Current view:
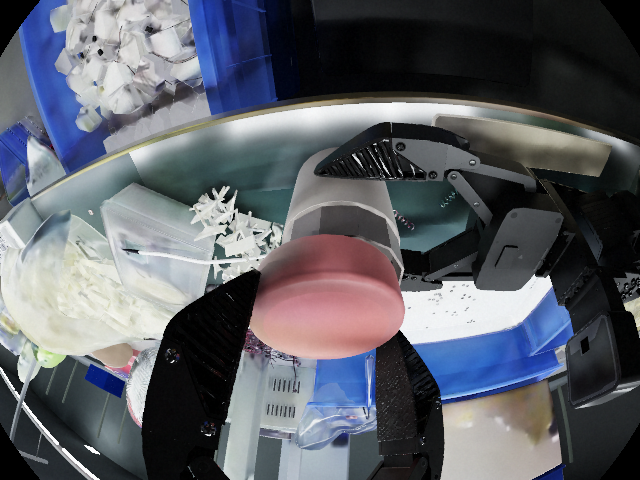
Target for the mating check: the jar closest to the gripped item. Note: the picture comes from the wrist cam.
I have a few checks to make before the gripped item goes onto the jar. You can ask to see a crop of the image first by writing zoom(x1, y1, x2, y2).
zoom(180, 100, 480, 400)
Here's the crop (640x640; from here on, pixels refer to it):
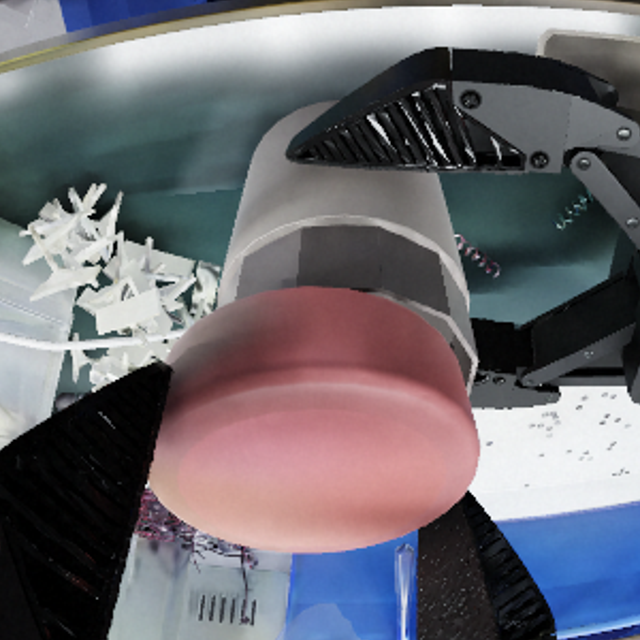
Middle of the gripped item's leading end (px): (310, 403)
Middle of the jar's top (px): (342, 386)
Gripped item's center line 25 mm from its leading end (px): (312, 485)
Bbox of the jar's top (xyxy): [209, 287, 477, 452]
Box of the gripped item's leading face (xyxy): [159, 283, 459, 482]
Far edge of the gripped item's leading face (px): (310, 482)
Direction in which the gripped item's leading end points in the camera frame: [-0.01, -0.63, 0.77]
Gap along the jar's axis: 0.5 cm
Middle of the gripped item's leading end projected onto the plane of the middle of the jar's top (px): (311, 387)
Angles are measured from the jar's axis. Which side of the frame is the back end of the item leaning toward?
Right
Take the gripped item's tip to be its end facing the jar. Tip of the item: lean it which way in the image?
Right
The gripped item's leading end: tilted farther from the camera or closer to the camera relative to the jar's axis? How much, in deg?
Farther, 4°
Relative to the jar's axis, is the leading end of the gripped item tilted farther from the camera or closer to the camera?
Farther
